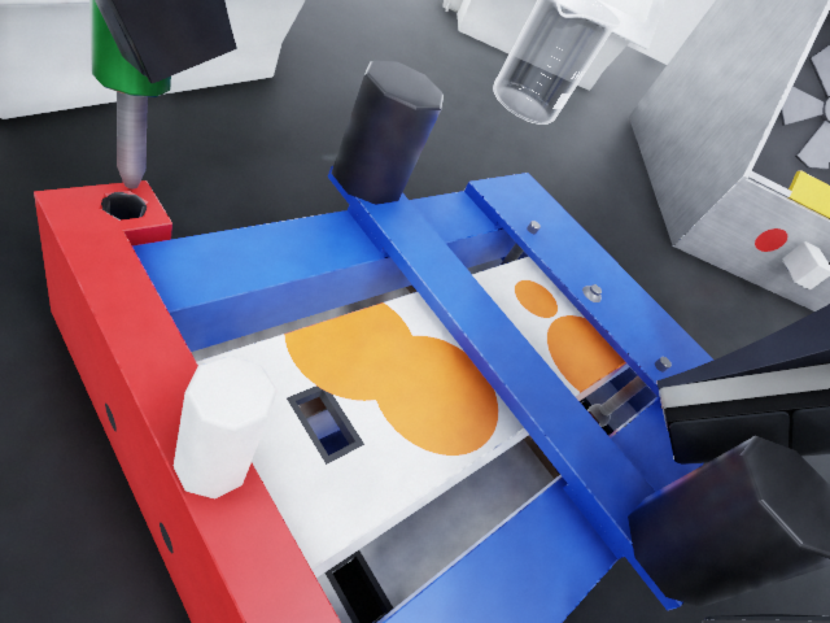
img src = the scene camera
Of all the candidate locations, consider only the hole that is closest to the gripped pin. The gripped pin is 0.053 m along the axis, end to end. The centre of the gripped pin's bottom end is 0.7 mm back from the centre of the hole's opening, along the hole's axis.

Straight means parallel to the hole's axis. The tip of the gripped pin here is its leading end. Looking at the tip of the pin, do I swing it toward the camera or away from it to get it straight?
Away

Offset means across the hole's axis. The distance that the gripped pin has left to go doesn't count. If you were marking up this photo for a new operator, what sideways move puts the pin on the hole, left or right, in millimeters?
Left, 1 mm

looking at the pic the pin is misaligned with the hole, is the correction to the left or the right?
to the left

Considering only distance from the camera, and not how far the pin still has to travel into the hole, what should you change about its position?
Move it closer to the camera

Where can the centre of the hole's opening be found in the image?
(124, 205)

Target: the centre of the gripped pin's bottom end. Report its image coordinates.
(131, 186)

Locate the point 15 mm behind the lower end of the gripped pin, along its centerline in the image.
(131, 126)

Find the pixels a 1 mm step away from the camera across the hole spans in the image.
2.9

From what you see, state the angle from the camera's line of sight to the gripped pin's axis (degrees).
64°

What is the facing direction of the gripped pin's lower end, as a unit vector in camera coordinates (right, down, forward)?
[-0.29, 0.79, 0.54]

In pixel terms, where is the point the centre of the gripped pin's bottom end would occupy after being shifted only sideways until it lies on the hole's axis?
(124, 203)

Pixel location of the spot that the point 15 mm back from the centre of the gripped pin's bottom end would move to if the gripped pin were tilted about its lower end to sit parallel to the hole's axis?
(132, 134)

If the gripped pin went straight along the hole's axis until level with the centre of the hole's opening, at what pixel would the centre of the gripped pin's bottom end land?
(131, 189)
